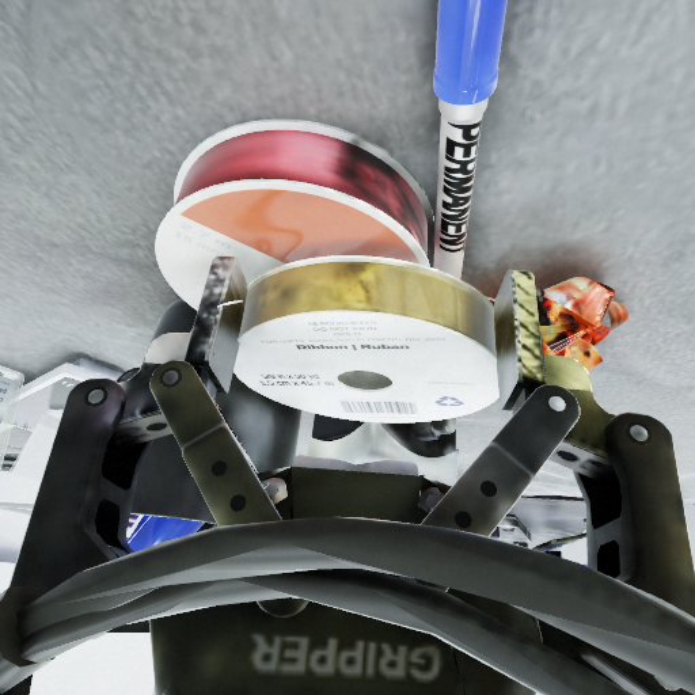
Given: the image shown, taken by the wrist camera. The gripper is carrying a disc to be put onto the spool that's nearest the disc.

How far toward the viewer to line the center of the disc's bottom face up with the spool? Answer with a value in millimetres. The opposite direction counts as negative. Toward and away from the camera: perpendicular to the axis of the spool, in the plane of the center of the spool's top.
14.7
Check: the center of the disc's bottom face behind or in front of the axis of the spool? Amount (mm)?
Behind, 14.7 mm
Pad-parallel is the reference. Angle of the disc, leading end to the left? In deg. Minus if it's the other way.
-1.0
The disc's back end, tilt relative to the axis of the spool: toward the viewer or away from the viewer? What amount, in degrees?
Away, 1.5 degrees
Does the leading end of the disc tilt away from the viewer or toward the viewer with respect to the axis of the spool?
Toward
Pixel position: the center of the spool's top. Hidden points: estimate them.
(294, 286)
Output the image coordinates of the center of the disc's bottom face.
(367, 331)
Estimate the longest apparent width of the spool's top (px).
284 px
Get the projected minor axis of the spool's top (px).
160 px
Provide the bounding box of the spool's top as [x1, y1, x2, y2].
[155, 183, 432, 349]
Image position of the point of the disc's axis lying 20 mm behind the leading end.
(362, 379)
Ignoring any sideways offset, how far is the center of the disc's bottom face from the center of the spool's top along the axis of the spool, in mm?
6.3 mm
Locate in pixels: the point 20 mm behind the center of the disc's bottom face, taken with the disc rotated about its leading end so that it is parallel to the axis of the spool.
(362, 379)
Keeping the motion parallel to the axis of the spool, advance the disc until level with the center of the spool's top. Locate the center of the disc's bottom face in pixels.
(368, 318)
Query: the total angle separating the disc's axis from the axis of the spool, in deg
1.5 degrees
